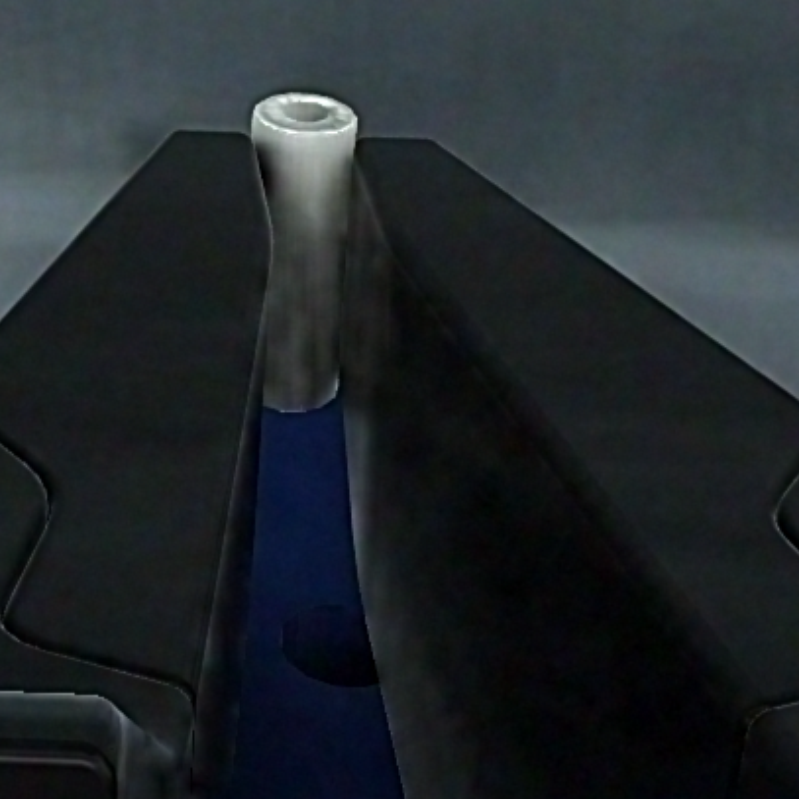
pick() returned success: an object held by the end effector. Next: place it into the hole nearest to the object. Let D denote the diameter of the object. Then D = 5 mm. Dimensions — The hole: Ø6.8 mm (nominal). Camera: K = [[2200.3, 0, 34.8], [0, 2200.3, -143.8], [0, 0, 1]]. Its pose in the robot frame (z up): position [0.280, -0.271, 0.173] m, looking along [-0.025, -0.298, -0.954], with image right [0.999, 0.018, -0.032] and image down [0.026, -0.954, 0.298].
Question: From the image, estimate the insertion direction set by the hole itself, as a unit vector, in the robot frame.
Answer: [0.00, -1.00, 0.00]
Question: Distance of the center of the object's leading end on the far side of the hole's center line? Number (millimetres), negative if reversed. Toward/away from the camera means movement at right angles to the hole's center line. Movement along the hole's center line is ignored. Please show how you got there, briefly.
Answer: Leading end at (287, 386), hole at (343, 644)
Gap along the axis ≈ 16.6 mm
Pushed straight in, it lands at (271, 667)
Its miss has a component of 30.6 px nearer to the camera
Scale that way ≈ 12.08 px/mm
Offset = 30.6 / 12.08 = 2.5 mm
Answer: -2.5
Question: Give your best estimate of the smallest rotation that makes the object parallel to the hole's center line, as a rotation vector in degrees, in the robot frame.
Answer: [-1, 0, 0]
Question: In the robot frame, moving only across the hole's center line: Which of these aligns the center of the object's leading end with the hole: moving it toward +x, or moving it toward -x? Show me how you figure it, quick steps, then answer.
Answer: Move to the right ≈ 3.7 mm, along [0.99, 0.00, 0.13]
Move further from the camera ≈ 2.5 mm, along [0.13, 0.00, -0.99]
x: 3.7 × 0.99 + 2.5 × 0.13 = 4.0 mm
Answer: +x
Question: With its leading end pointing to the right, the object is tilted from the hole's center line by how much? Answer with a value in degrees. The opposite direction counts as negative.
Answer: 0
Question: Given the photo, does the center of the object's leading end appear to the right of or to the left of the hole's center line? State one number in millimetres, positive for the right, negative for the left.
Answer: -3.7
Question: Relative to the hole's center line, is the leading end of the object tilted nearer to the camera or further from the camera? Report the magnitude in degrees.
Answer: further, 1°
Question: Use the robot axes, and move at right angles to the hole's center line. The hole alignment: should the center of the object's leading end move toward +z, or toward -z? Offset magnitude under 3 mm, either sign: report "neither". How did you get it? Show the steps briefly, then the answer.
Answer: Move to the right ≈ 3.7 mm, along [0.99, 0.00, 0.13]
Move further from the camera ≈ 2.5 mm, along [0.13, 0.00, -0.99]
z: 3.7 × 0.13 + 2.5 × -0.99 = -2.0 mm
Answer: neither
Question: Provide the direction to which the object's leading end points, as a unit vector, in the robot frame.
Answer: [0.00, -1.00, -0.01]
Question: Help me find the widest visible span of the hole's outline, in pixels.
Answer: 129 px
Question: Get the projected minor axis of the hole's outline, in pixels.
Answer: 80 px
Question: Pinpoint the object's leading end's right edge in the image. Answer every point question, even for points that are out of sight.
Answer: (338, 392)
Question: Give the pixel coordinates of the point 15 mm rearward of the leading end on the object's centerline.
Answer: (305, 112)
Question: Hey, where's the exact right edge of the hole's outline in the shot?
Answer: (408, 652)
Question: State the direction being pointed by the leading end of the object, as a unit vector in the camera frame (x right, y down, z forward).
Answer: [-0.02, 0.95, 0.31]
